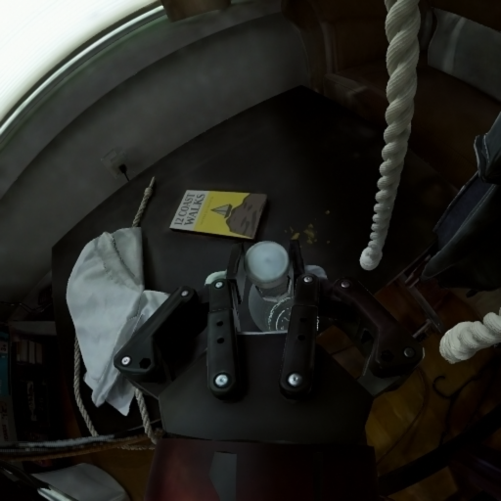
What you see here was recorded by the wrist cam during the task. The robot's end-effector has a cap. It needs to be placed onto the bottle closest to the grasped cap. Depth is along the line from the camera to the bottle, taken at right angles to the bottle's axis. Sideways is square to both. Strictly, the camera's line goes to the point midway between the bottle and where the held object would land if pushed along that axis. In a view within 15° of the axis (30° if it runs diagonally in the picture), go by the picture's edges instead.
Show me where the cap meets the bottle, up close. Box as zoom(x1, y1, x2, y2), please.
zoom(210, 230, 310, 330)
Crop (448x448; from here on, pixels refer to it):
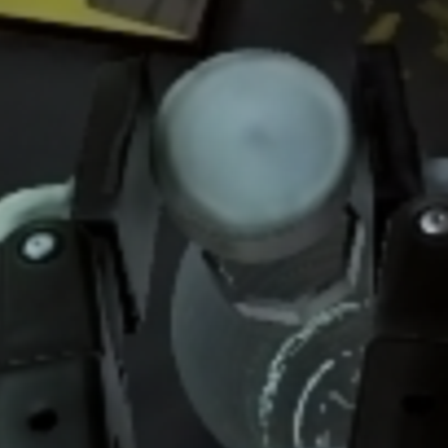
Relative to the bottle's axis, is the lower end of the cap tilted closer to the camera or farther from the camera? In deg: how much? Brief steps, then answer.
If it were straight, the cap would be seen about 25° from end-on
It's seen about 23° from end-on
Its tail end leans 25 - 23 = 2° closer to the camera, so its lower end points farther from the camera
So: 2° farther
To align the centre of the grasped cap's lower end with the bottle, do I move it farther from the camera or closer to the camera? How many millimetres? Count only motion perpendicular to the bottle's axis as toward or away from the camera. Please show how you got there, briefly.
Lower end at (256, 169), bottle at (279, 235)
Gap along the axis ≈ 3.1 mm
Pushed straight on, it lands at (260, 176)
Its miss has a component of 60.3 px farther from the camera
Scale that way ≈ 6.11 px/mm
Offset = 60.3 / 6.11 = 9.9 mm
So: 9.9 mm closer
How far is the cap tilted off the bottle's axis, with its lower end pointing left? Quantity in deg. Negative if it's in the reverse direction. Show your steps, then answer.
Lower end at (256, 169)
10 mm back along its center line: (250, 142)
If it were straight, that would be at (243, 143)
The difference has a component of 5.9 px right
At about 7.04 px/mm, that's 5.9 / 7.04 = 0.8 mm
Its tail end leans asin(0.8 / 10) = 5° that way, so its lower end points left
So: 5
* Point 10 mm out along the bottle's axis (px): (267, 212)
